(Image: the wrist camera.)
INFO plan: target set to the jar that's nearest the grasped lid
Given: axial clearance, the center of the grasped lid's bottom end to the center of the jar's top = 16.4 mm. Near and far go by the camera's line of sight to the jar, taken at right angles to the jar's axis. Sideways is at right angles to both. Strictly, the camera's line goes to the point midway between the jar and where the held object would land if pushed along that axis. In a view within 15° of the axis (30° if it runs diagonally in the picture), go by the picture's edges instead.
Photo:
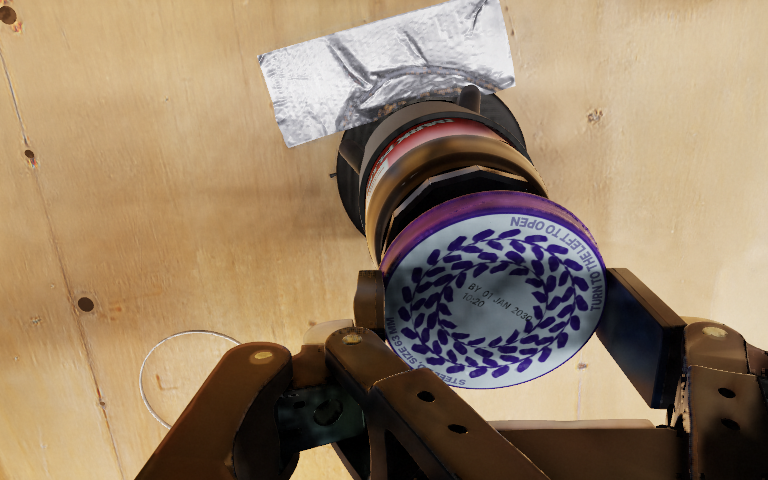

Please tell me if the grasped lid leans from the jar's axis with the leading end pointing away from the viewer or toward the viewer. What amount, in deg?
Toward, 12 degrees
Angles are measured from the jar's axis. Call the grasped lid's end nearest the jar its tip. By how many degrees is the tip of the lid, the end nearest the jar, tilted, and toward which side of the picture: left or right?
5° to the right
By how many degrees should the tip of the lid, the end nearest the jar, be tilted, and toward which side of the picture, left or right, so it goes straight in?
5° to the left
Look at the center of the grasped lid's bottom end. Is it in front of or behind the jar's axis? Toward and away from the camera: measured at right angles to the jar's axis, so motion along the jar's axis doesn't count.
Behind
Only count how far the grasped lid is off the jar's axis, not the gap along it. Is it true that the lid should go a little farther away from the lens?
No
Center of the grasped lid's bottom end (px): (487, 289)
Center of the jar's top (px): (475, 262)
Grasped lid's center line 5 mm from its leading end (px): (490, 300)
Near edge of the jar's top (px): (438, 179)
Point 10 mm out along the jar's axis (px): (480, 274)
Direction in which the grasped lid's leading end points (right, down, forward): [-0.02, -0.53, 0.85]
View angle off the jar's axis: 24 degrees
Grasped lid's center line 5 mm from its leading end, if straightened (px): (490, 297)
